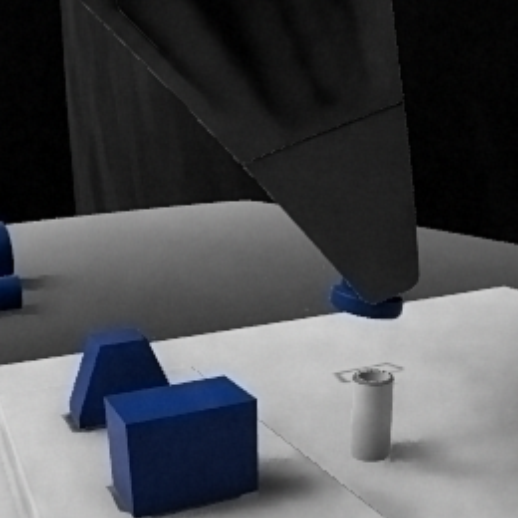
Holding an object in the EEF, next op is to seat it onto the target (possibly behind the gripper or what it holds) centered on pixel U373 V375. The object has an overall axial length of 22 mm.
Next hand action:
Tilt the object's rear end 10 degrees to the left, pivoting on its bottom. Shift the object 1.9 mm to the right and 1.4 mm nearer to the camera. Then slide it straight on.
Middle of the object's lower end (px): (364, 309)
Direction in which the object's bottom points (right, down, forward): [-0.12, 0.95, 0.28]
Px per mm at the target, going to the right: 5.0
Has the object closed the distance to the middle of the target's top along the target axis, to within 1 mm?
No
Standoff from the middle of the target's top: 13.2 mm
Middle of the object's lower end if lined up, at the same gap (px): (374, 311)
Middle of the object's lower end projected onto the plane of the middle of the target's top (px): (363, 373)
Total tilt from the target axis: 10 degrees
